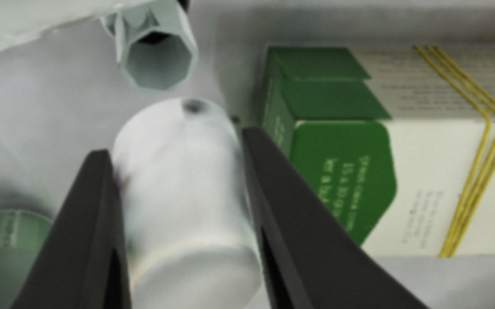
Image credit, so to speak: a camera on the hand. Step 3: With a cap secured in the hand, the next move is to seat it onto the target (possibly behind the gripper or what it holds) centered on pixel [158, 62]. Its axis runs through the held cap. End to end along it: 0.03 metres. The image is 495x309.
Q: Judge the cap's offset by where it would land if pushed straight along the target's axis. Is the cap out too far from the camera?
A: Yes

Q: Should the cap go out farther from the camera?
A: No

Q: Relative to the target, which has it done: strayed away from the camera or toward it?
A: away

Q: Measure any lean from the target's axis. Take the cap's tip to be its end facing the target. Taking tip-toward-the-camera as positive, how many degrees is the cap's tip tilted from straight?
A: 6 degrees

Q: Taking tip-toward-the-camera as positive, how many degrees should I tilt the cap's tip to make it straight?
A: -6 degrees

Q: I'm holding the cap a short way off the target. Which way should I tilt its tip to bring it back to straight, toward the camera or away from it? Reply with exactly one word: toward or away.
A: away
